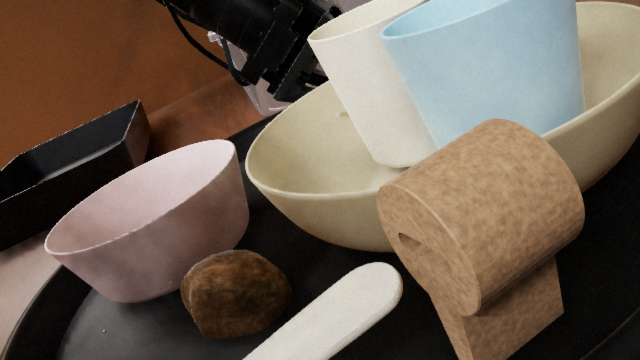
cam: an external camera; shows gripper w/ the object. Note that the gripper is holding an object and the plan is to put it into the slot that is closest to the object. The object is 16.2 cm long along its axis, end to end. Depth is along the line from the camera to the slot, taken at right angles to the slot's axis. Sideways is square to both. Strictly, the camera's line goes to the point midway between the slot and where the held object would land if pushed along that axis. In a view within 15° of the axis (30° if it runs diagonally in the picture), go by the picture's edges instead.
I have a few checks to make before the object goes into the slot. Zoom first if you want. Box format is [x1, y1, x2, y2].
[230, 90, 500, 360]
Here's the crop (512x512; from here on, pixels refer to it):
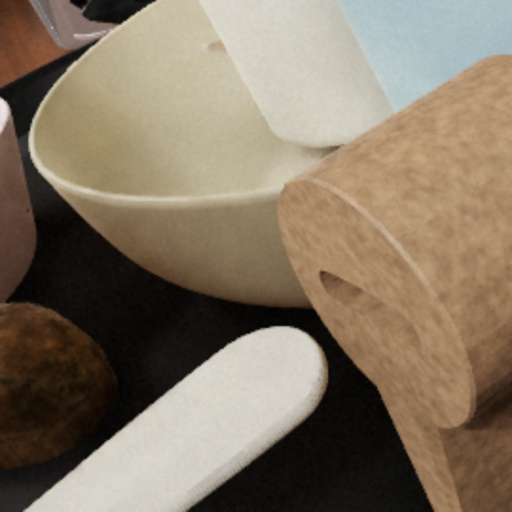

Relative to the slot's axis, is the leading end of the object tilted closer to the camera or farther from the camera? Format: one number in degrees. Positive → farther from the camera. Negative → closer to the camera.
-3

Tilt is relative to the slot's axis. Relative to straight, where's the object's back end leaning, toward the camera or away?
It's leaning away from the camera.

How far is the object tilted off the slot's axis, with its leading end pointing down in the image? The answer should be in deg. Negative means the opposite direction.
-5

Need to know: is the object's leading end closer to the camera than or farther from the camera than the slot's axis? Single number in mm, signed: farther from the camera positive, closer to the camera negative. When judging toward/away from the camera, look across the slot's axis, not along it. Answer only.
9.9

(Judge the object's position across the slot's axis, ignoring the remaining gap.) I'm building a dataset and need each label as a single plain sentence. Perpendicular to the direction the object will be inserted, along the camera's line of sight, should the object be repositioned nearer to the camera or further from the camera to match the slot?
It should be repositioned nearer to the camera.

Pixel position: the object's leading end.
[311, 337]

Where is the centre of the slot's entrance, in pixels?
[365, 304]

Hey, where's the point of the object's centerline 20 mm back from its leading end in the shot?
[209, 422]

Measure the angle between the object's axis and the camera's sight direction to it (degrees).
76

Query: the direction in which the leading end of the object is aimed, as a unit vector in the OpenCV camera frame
[0.78, -0.58, 0.24]

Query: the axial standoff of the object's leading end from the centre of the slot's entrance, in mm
6.5

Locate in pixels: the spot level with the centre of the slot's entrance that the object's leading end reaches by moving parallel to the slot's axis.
[344, 314]
